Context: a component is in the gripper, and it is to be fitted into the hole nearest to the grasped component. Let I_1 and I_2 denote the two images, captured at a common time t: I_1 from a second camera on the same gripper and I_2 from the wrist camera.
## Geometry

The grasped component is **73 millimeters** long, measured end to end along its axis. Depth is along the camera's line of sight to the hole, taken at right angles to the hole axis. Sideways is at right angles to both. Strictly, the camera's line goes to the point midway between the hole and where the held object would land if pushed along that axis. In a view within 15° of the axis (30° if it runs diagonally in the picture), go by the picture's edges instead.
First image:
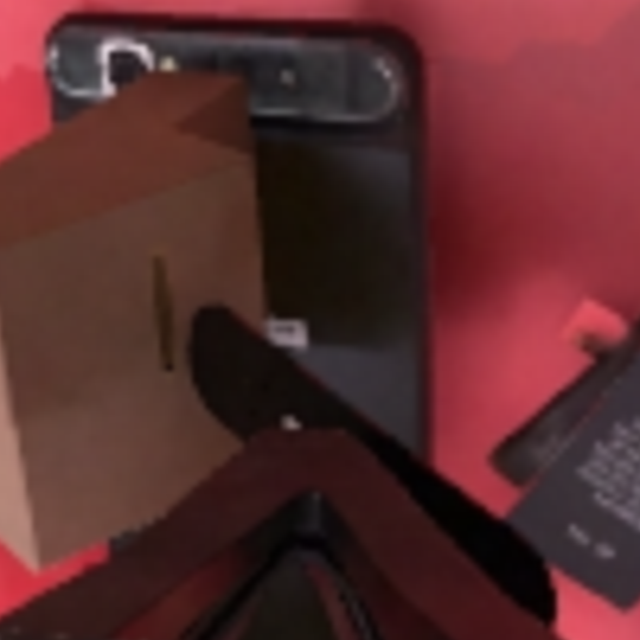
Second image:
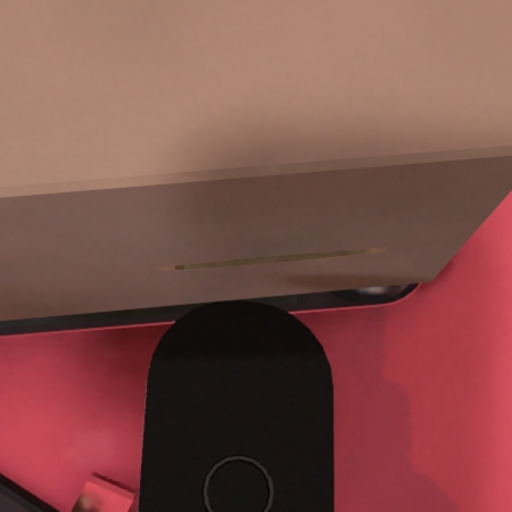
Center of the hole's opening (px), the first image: (164, 314)
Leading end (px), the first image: (191, 336)
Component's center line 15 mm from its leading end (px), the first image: (249, 387)
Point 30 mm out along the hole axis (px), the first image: (302, 386)
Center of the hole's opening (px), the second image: (273, 259)
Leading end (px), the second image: (243, 302)
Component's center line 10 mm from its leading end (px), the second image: (240, 406)
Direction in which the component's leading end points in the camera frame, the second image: [0.02, -0.92, 0.40]
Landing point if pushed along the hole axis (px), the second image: (240, 267)
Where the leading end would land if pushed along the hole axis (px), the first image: (177, 329)

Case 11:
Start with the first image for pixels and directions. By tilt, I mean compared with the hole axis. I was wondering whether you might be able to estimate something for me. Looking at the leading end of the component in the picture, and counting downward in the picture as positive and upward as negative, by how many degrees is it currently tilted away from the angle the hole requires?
-9.0°

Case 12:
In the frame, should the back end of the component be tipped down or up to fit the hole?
up

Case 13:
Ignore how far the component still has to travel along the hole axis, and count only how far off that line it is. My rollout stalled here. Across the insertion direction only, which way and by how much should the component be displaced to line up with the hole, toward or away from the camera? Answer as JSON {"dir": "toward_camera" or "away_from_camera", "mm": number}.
{"dir": "toward_camera", "mm": 3.6}

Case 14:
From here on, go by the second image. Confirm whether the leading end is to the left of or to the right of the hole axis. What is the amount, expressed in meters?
0.0033 m left

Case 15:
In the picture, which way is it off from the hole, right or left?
left
